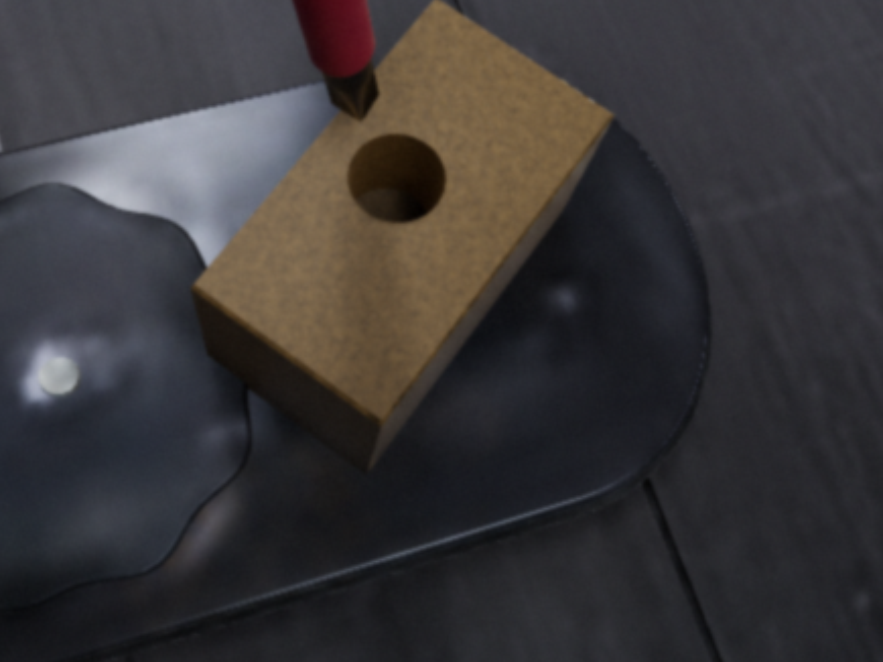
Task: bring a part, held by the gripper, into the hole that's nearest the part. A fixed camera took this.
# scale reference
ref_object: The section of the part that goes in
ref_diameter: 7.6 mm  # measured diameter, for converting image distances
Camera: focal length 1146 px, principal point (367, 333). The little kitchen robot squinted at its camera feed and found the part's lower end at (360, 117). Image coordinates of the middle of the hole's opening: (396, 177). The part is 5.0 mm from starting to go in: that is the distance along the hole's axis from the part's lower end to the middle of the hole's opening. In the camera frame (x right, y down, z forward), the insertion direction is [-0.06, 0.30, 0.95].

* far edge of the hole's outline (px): (403, 133)
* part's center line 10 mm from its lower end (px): (349, 74)
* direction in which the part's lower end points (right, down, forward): [0.11, 0.33, 0.94]
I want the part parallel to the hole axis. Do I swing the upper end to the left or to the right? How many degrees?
10° right
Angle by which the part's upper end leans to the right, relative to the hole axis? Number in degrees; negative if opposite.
-10
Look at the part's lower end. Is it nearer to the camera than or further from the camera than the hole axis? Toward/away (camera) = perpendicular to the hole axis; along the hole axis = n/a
further
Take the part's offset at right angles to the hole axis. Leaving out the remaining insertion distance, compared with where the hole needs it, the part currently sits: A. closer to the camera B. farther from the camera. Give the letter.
B
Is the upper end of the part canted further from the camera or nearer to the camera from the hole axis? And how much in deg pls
0°
